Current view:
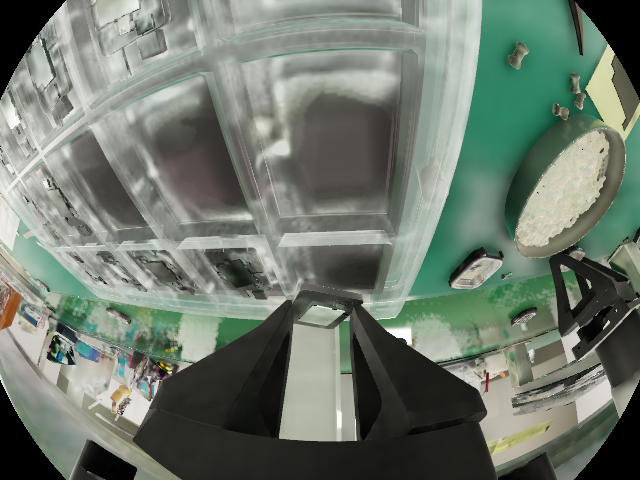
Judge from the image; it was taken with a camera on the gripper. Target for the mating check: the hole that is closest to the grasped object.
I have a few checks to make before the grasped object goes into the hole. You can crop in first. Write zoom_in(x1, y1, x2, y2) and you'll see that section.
zoom_in(180, 150, 430, 400)
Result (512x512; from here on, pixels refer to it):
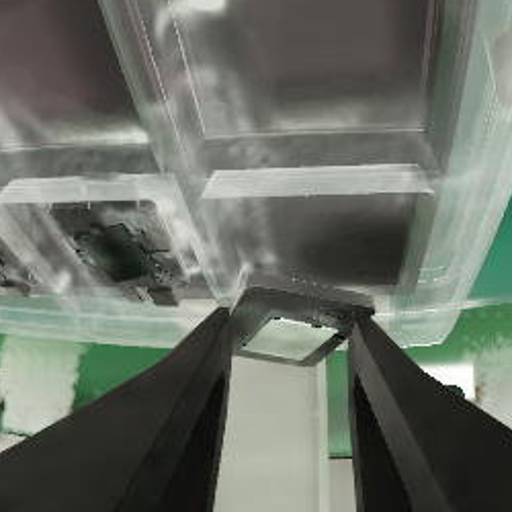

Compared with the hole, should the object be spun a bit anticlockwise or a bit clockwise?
anticlockwise

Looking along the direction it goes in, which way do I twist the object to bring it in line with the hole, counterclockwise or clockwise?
Twist it 24° counterclockwise.

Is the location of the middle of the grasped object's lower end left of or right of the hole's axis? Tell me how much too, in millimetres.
Left, 8.4 mm

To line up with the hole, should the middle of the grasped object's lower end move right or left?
Right

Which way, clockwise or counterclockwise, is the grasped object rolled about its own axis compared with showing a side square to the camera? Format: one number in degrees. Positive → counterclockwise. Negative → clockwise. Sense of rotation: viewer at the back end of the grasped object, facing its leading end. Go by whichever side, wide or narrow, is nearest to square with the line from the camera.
-19

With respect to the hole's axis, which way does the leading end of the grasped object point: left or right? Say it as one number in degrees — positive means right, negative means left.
0

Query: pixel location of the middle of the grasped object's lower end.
(286, 321)

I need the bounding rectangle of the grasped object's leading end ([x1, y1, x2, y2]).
[209, 269, 380, 357]

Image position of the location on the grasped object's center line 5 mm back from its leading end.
(286, 340)

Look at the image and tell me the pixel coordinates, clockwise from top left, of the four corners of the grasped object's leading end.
(249, 269), (380, 295), (313, 357), (209, 340)

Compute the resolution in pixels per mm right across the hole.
4.2

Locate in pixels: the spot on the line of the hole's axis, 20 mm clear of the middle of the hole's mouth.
(323, 358)

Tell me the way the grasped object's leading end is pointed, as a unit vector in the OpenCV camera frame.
[0.03, -0.74, 0.67]

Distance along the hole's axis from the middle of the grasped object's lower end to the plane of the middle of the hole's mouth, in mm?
9.5 mm

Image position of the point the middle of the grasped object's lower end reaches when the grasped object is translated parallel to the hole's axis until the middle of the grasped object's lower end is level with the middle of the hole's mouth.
(287, 286)

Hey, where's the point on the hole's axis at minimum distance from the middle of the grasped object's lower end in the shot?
(323, 316)
